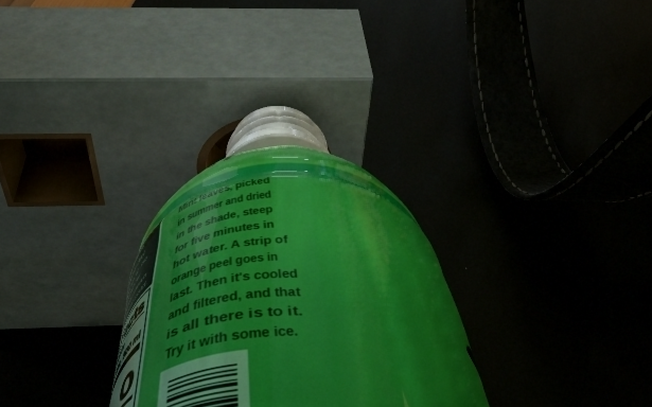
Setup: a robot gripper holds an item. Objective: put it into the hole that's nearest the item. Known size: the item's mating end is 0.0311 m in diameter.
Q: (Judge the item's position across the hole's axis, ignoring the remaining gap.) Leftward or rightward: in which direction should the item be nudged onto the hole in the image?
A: Leftward
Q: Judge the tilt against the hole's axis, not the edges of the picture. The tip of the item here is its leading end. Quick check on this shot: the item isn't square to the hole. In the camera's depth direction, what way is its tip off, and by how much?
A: Away from the camera, 10°
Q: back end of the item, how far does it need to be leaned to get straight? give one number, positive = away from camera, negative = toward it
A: +10°
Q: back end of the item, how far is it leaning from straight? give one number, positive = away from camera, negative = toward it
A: -10°
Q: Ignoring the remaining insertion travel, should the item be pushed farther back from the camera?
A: Yes.
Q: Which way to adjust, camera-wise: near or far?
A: Far.
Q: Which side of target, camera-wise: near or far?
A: Near.
